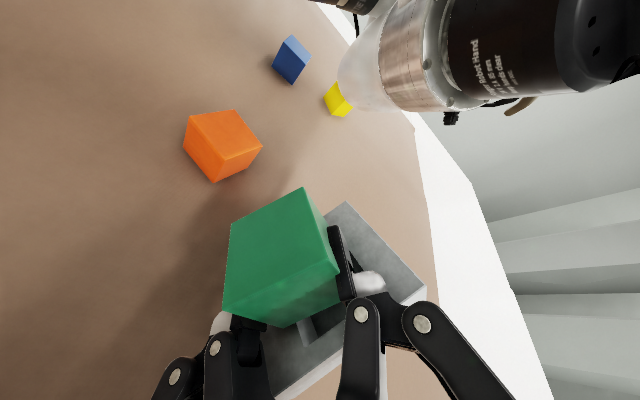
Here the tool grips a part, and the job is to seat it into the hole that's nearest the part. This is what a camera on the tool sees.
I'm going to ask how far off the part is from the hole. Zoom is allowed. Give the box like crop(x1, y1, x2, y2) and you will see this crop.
crop(230, 200, 430, 400)
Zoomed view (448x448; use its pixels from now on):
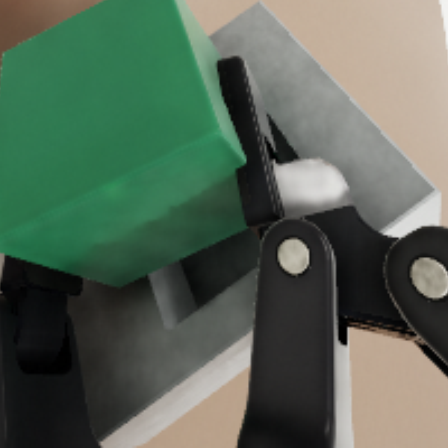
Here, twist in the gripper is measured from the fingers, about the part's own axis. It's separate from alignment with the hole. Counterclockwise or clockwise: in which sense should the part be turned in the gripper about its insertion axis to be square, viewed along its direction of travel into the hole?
Clockwise
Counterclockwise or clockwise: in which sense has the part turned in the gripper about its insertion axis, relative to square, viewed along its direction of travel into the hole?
Counterclockwise
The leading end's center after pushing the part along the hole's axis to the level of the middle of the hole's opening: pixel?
(182, 165)
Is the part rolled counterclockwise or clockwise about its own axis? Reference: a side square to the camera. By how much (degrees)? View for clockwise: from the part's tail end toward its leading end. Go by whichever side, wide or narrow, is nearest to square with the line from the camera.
clockwise, 31.3 deg
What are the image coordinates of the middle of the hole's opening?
(207, 179)
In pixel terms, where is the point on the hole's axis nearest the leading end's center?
(205, 177)
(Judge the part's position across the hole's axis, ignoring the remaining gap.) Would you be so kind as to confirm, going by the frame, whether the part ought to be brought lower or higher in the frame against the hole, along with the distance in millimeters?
Lower, 5.0 mm
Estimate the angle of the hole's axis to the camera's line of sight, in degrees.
28.0 deg
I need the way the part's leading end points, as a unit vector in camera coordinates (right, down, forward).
[0.38, 0.62, 0.68]
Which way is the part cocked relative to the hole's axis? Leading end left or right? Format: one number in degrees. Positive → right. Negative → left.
-0.7
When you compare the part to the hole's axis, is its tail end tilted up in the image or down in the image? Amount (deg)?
up, 1.2 deg
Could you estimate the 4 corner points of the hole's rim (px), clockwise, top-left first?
(111, 157), (237, 68), (337, 208), (166, 332)
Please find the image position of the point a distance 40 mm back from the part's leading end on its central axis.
(107, 100)
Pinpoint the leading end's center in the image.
(179, 163)
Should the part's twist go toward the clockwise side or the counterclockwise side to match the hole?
counterclockwise
